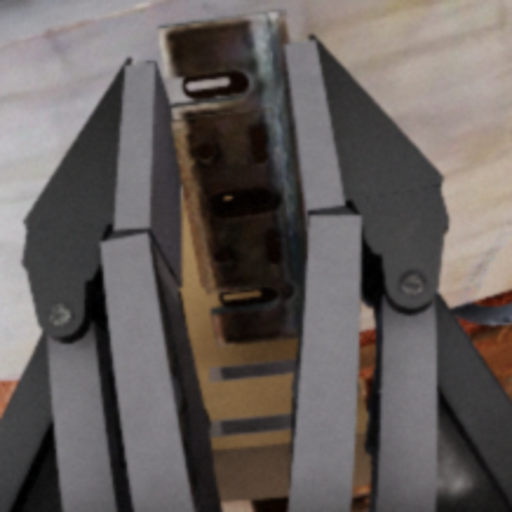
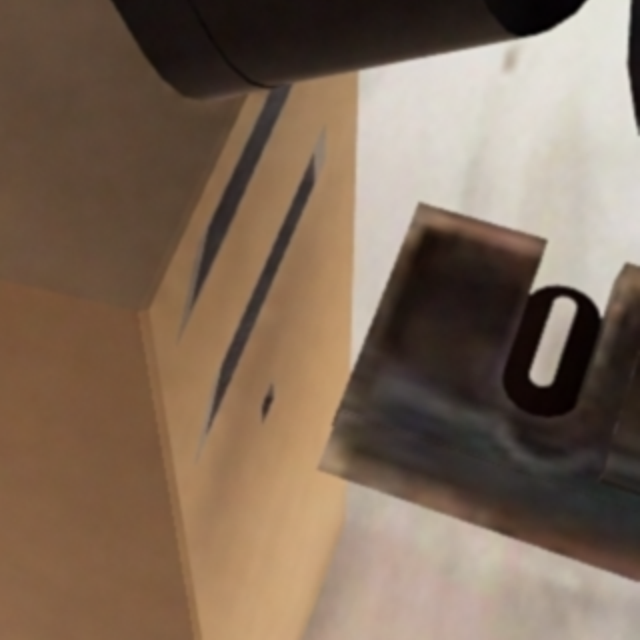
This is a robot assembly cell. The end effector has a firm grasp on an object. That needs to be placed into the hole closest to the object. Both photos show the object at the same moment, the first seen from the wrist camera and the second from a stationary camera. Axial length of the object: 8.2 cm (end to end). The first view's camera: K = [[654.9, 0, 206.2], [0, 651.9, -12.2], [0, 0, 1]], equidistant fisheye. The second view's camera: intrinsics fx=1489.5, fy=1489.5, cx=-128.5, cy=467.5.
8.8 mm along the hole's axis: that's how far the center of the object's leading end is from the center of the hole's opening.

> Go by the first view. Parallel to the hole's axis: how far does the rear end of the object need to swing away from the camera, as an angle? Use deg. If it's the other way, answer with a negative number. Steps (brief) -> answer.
Leading end at (270, 338)
50 mm back along its center line: (244, 160)
If it were straight, that would be at (245, 179)
The difference has a component of 22.7 px further from the camera
At about 2.62 px/mm, that's 22.7 / 2.62 = 8.7 mm
Its rear end leans asin(8.7 / 50) = 10° that way, so its leading end points nearer to the camera
So: -10
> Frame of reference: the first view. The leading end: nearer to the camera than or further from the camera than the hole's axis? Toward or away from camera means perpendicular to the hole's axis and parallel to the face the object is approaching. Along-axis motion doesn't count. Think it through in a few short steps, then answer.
The first view: leading end at (270, 338), hole at (275, 368)
The second view: leading end at (368, 331), hole at (261, 290)
Let g be the gap along the axis, d the offset away from the first view's camera, and s the offset to the right in the first view
s ≈ -0.2 mm
In the first view it looks 7.8 mm out along the axis: 0.62 g + 0.78 d = 7.8
In the second view it looks 9.2 mm out along the axis: 0.98 g + 0.18 d - 0.12 s = 9.2
Solving: g = 8.8 mm, d = 3.0 mm
So: further
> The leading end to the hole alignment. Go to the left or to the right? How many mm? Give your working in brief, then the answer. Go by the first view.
Leading end at (270, 338), hole at (275, 368)
Gap along the axis ≈ 8.8 mm
Pushed straight in, it lands at (273, 360)
Its miss has a component of 0.8 px to the left
Scale that way ≈ 3.98 px/mm
Offset = 0.8 / 3.98 = 0.2 mm
So: right, 0.2 mm
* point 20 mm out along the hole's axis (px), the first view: (267, 317)
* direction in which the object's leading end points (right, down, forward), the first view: [0.15, 0.98, 0.13]
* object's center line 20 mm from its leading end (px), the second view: (617, 412)
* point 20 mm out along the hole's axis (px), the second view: (511, 344)
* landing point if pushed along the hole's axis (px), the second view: (264, 307)
